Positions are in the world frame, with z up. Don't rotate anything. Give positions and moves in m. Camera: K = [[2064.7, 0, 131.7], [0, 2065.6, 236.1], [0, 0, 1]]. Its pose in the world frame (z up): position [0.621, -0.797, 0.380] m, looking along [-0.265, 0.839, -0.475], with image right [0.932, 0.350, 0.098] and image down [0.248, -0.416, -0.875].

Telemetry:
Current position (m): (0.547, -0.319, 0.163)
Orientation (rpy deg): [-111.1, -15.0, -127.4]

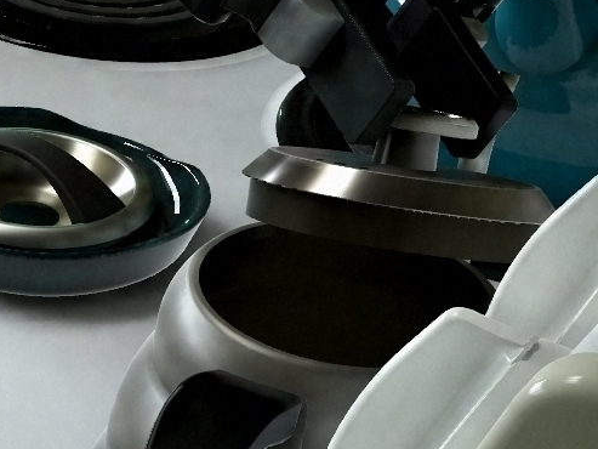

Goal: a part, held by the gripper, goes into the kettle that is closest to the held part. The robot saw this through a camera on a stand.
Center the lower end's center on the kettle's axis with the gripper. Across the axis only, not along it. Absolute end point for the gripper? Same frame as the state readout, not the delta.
(0.536, -0.314, 0.163)
